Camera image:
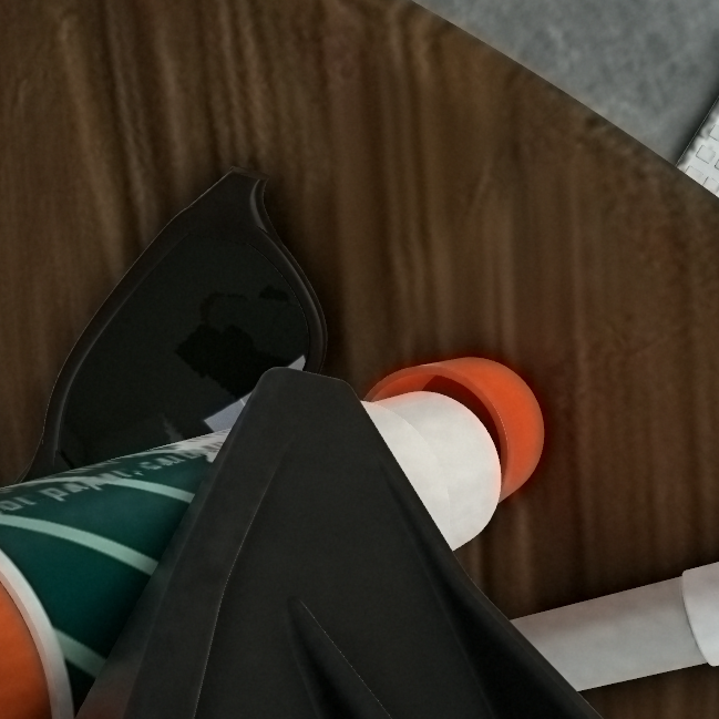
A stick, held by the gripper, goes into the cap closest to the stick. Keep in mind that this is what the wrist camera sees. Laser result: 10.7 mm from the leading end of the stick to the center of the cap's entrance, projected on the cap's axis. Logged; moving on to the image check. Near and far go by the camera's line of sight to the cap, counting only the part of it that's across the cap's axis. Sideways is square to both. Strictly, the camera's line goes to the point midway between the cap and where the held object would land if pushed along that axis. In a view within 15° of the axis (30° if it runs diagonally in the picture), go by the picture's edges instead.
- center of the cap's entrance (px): (426, 450)
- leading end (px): (426, 471)
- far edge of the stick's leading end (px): (365, 499)
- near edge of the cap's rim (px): (493, 419)
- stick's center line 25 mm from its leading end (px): (334, 511)
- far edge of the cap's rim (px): (363, 479)
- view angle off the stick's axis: 30.1°
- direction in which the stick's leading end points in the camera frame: [0.47, -0.14, 0.87]
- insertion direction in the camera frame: [0.36, -0.10, 0.93]
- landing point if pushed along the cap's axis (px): (450, 459)
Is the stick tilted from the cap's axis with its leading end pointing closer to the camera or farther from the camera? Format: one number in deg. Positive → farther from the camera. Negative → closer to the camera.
-7.3
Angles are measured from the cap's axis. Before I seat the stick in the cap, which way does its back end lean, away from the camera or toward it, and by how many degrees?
Away from the camera, by 7.3 degrees.
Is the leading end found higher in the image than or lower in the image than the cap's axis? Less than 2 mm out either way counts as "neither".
lower
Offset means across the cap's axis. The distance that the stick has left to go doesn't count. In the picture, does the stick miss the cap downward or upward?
It misses downward in the picture.
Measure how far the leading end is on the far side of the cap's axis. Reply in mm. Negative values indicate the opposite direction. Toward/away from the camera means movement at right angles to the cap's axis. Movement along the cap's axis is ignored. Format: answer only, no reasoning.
-3
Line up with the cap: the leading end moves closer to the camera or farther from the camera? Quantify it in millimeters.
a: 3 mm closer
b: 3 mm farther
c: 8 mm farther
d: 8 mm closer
b
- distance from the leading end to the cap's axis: 4 mm
